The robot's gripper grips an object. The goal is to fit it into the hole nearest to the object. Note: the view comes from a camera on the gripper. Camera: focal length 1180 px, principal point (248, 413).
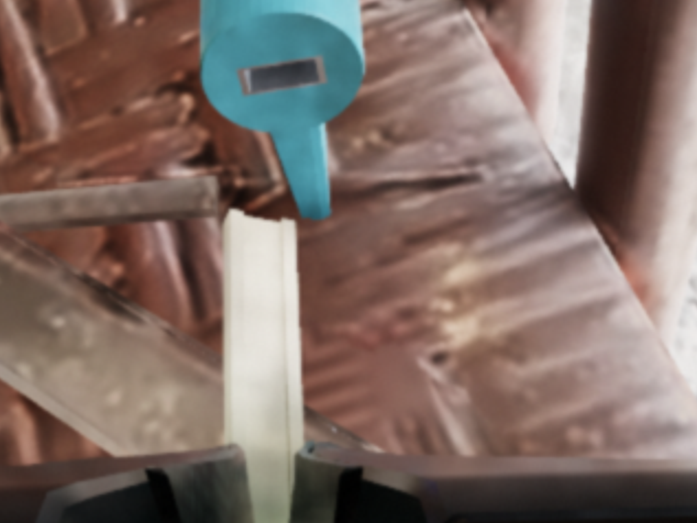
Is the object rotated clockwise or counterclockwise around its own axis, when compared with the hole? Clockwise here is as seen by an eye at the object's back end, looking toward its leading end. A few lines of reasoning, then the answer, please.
Across its leading end, its midline runs from (226, 215) to (291, 227)
Matched to the hole, that would run from (226, 226) to (292, 217)
So it's rolled about 29° clockwise
So: Clockwise
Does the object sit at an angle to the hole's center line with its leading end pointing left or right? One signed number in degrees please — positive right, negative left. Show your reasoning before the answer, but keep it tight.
Leading end at (259, 221)
30 mm back along its center line: (264, 450)
If it were straight, that would be at (263, 445)
The difference has a component of 0.3 px right
At about 9.46 px/mm, that's 0.3 / 9.46 = 0.0 mm
Its back end leans asin(0.0 / 30) = 0° that way
So: 0
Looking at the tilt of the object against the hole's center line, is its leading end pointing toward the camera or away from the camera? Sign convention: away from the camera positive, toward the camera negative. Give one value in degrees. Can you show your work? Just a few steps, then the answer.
If it were straight, the object would be seen about 51° from end-on
It's seen about 53° from end-on
Its back end leans 53 - 51 = 2° away from the camera, so its leading end points toward the camera
So: -2
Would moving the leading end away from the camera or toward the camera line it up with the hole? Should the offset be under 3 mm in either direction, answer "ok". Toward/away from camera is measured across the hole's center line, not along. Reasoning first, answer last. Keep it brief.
Leading end at (259, 221), hole at (282, 76)
Gap along the axis ≈ 23.2 mm
Pushed straight in, it lands at (256, 78)
Its miss has a component of 1.9 px away from the camera
Scale that way ≈ 5.83 px/mm
Offset = 1.9 / 5.83 = 0.3 mm
So: ok
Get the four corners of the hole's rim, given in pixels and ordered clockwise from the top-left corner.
(243, 70), (315, 59), (319, 81), (249, 92)
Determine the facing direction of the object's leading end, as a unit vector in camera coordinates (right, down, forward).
[-0.01, -0.89, 0.46]
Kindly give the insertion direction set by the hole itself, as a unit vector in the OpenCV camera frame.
[-0.01, -0.87, 0.50]
